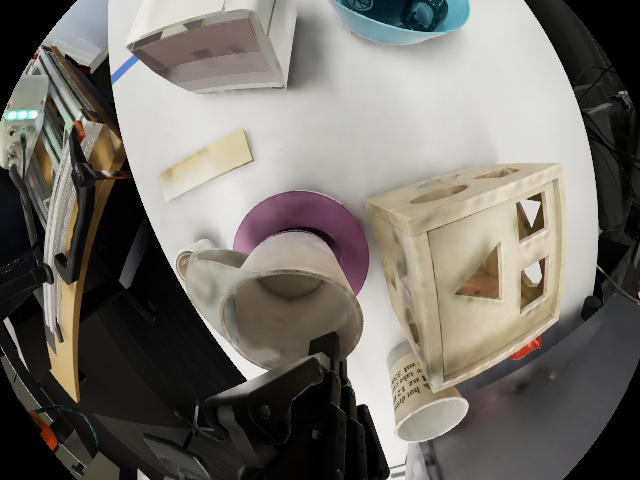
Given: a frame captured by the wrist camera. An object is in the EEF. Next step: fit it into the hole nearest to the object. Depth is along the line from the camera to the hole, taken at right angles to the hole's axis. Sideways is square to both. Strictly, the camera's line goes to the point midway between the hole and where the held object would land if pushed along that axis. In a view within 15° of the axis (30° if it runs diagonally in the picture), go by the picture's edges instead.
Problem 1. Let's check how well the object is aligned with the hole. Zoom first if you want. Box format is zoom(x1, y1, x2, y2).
zoom(200, 170, 360, 330)
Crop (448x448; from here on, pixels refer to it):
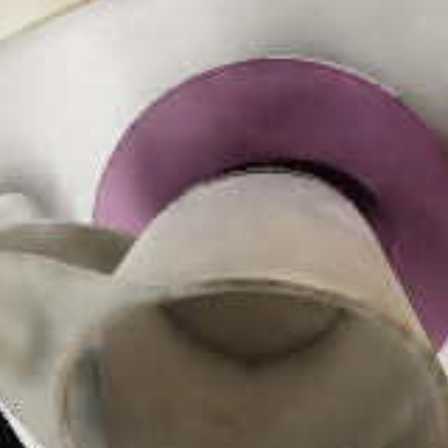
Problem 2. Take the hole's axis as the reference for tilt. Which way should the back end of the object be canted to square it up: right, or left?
It should be canted left.
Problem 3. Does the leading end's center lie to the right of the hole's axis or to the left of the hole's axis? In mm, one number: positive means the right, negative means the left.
-6
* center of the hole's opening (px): [276, 259]
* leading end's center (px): [255, 268]
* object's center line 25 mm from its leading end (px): [256, 296]
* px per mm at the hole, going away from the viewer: 2.6
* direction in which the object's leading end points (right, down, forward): [-0.12, -0.24, 0.96]
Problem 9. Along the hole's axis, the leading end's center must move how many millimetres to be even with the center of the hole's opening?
Hard to tell from this far: about 7 to 32 mm. A closer look would settle it.
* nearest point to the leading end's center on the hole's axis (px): [273, 269]
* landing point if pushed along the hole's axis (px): [259, 258]
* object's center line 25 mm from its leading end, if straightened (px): [245, 295]
